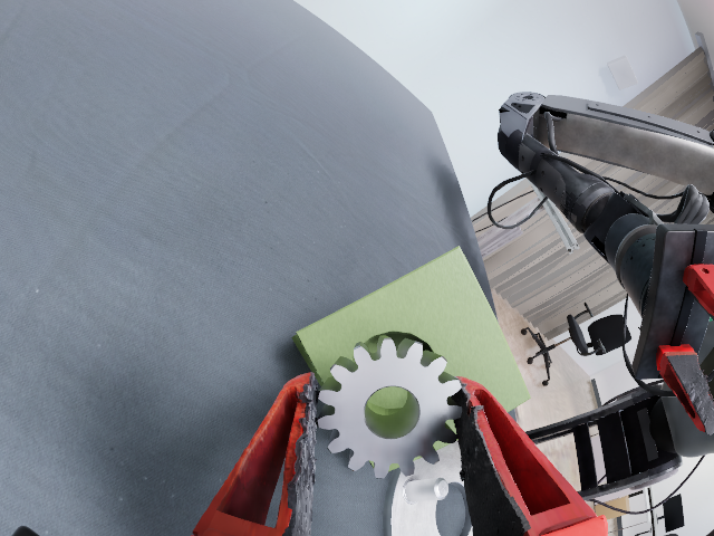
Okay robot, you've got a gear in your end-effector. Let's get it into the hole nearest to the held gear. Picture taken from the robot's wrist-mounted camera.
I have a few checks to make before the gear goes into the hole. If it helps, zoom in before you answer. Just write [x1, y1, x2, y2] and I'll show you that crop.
[280, 230, 520, 470]
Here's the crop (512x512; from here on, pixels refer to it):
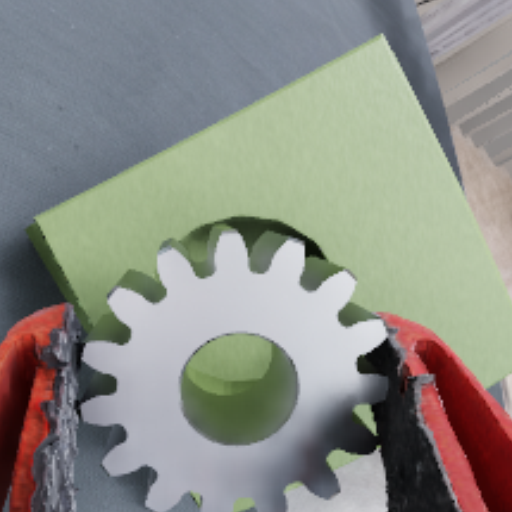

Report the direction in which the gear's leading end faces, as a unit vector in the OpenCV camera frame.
[0.02, 0.18, 0.98]

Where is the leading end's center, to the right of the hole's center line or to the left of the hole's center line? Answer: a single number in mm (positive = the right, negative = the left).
-3.7

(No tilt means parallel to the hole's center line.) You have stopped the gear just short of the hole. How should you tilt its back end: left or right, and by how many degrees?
Left, 4°

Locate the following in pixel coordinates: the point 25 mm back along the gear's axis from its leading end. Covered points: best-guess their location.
[238, 389]

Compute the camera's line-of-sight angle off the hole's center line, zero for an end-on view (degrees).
16°

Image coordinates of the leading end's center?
[226, 351]

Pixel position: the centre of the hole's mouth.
[244, 314]

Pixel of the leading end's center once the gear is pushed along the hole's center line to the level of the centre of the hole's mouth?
[226, 297]

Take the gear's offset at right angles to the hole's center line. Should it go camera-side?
No.

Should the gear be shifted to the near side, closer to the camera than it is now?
No

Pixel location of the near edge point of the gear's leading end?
[218, 224]

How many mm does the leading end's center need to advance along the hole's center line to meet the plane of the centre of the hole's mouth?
36.3 mm

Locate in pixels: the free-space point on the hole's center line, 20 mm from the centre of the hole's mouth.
[247, 342]

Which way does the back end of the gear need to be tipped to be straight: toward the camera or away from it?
The back end needs to be tipped away from the camera.

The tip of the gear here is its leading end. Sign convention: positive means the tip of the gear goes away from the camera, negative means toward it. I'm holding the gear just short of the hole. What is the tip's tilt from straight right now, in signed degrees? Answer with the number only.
7
